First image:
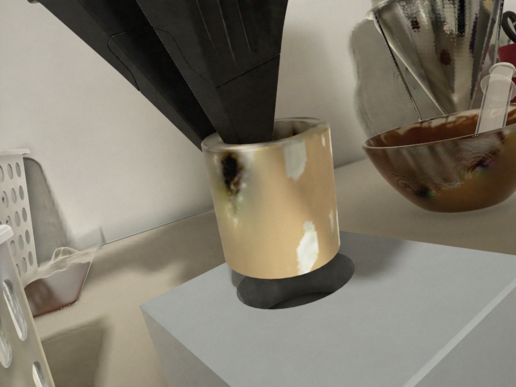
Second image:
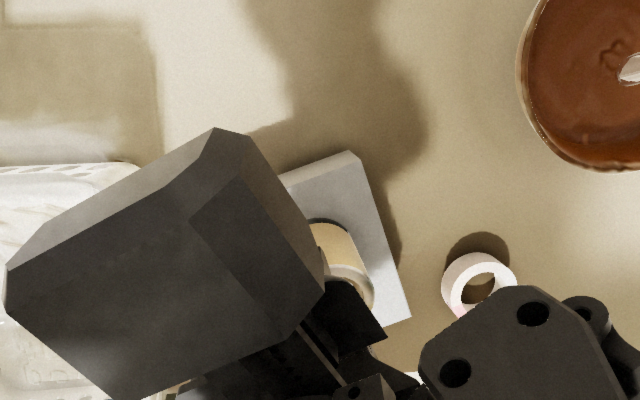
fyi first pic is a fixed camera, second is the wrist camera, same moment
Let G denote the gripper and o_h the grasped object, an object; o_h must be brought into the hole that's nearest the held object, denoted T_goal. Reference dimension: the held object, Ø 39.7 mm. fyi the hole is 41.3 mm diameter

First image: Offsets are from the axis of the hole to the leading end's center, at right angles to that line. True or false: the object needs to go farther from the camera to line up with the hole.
False
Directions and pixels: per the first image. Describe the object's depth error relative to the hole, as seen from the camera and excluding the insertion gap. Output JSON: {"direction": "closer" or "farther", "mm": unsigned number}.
{"direction": "farther", "mm": 2.5}
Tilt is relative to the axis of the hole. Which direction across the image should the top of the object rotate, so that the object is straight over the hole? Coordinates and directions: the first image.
Left
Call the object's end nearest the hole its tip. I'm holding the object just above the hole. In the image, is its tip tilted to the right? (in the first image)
No
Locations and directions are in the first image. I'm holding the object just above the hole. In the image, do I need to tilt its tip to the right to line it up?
Yes
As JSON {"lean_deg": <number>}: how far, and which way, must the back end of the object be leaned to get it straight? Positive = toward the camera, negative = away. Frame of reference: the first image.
{"lean_deg": -9.3}
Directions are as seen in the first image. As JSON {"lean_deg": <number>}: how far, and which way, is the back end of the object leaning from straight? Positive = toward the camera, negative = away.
{"lean_deg": 9.3}
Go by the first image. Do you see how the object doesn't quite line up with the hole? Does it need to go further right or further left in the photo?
It needs to go further right.
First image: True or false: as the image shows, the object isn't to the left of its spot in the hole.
False
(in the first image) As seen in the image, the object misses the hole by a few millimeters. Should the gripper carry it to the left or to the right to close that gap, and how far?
To the right, 1.5 mm
